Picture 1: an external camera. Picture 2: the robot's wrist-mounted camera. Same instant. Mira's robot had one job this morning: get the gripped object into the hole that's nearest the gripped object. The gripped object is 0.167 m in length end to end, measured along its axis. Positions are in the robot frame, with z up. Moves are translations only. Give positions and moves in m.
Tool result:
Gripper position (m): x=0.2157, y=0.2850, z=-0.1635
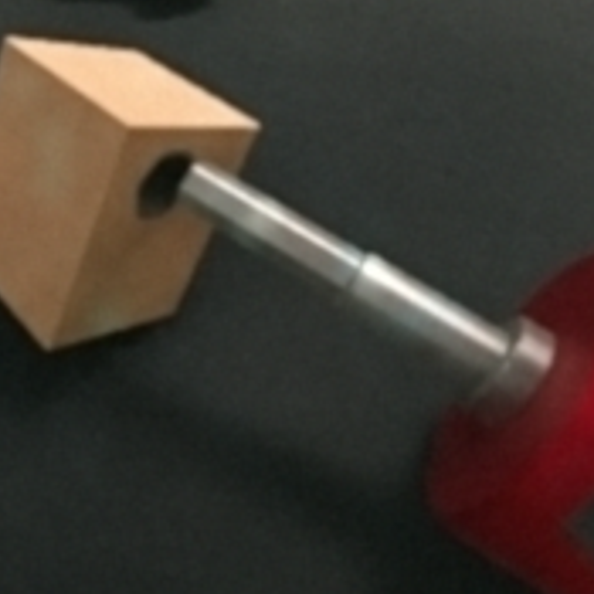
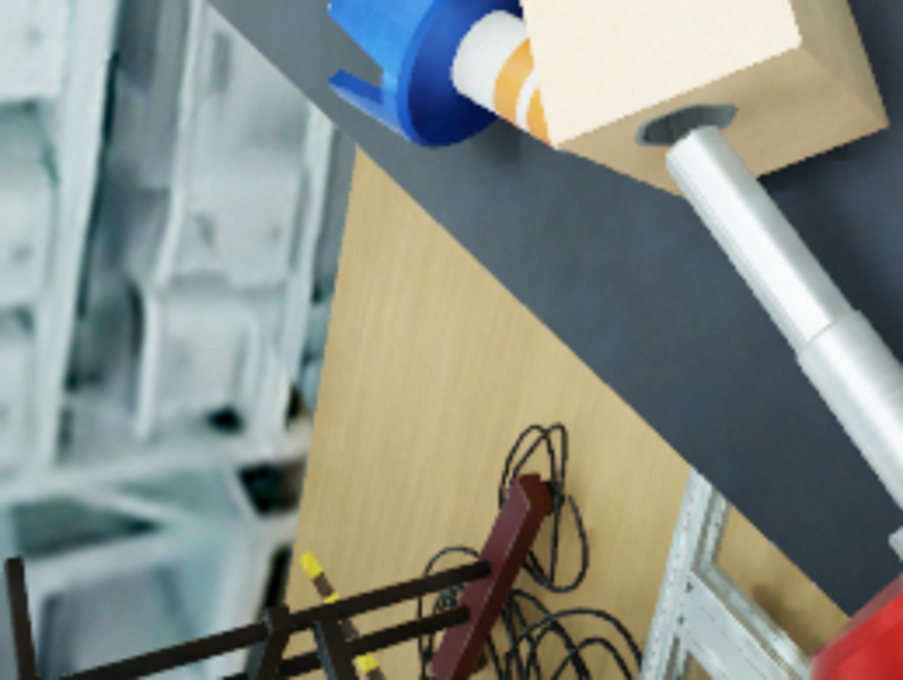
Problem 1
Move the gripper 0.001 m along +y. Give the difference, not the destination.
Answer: x=0.0000, y=0.0010, z=0.0000
